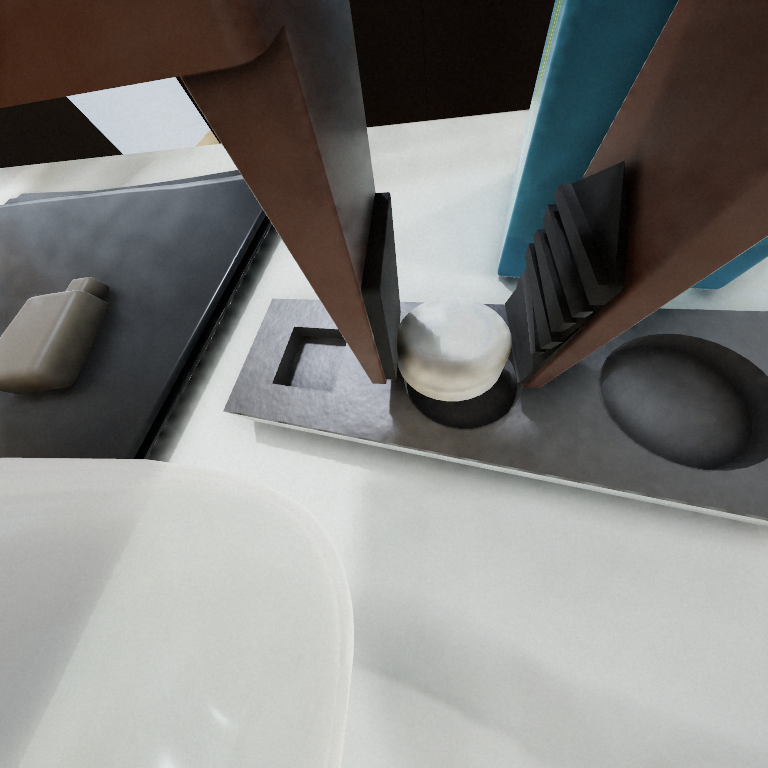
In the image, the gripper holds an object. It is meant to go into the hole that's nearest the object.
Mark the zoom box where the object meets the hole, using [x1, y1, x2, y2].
[330, 270, 560, 500]
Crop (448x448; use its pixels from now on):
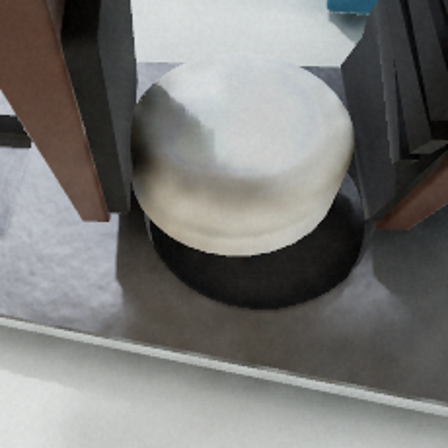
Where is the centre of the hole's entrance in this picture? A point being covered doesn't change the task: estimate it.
[253, 198]
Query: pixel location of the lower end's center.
[229, 172]
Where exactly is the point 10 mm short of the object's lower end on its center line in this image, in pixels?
[236, 128]
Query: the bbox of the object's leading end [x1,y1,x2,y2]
[132, 104, 333, 258]
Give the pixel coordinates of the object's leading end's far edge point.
[235, 105]
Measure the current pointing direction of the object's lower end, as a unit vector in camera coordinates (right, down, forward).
[0.11, 0.56, 0.82]
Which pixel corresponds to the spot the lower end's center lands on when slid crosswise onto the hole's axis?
[255, 188]
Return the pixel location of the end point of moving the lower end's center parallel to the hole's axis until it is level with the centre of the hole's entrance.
[228, 183]
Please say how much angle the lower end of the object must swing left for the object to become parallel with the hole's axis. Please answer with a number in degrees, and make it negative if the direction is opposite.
-4.2
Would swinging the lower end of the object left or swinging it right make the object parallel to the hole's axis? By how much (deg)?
4.2° right
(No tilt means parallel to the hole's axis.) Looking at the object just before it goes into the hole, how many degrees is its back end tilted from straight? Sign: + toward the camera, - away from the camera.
-13.3°
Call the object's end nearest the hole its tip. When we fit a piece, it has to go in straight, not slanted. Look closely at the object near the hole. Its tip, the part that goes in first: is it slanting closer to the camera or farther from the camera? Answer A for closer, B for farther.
A
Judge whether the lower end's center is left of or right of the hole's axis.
Left
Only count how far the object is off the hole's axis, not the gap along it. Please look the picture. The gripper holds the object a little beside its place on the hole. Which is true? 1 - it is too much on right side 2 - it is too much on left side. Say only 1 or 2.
2
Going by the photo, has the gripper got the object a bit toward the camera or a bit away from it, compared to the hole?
A bit away from the camera, 2.5 mm.
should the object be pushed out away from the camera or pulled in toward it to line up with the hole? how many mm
pulled in toward the camera, 2.5 mm
